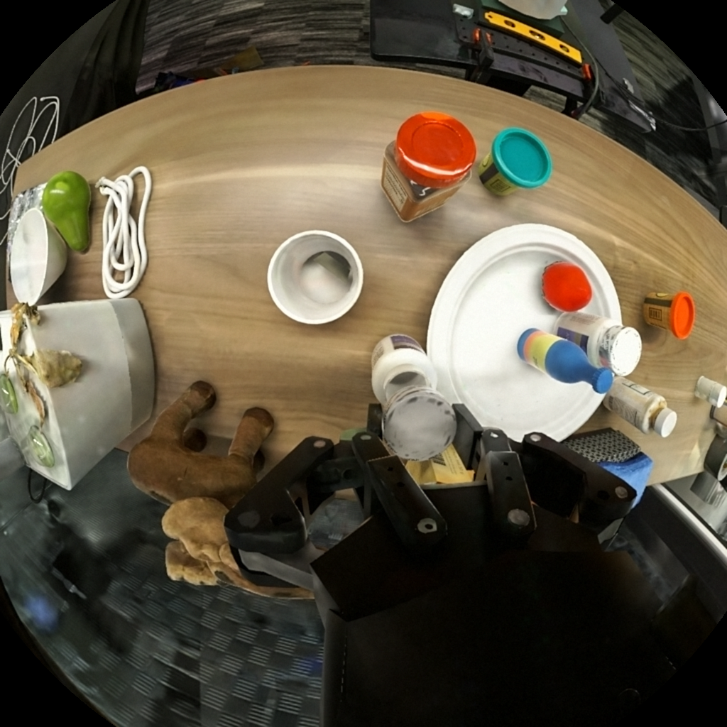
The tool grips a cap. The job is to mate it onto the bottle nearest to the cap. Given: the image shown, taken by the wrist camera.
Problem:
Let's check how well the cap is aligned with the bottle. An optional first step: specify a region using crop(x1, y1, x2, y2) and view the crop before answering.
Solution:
crop(330, 340, 460, 470)
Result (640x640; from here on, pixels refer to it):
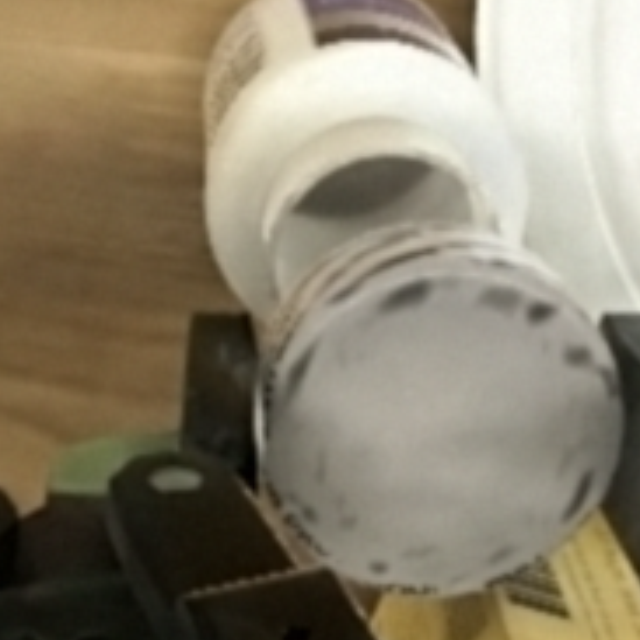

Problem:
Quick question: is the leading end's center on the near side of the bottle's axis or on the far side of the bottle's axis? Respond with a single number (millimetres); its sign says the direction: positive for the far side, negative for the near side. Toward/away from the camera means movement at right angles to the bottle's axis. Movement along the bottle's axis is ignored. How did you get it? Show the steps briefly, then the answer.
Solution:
Leading end at [423, 379], bottle at [386, 261]
Gap along the axis ≈ 24.1 mm
Pushed straight on, it lands at [397, 298]
Its miss has a component of 38.9 px to the far side
Scale that way ≈ 7.13 px/mm
Offset = 38.9 / 7.13 = 5.5 mm
Final answer: +5.5

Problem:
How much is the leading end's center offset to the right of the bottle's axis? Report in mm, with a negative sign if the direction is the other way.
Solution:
0.0
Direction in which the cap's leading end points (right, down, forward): [0.02, -0.19, 0.98]
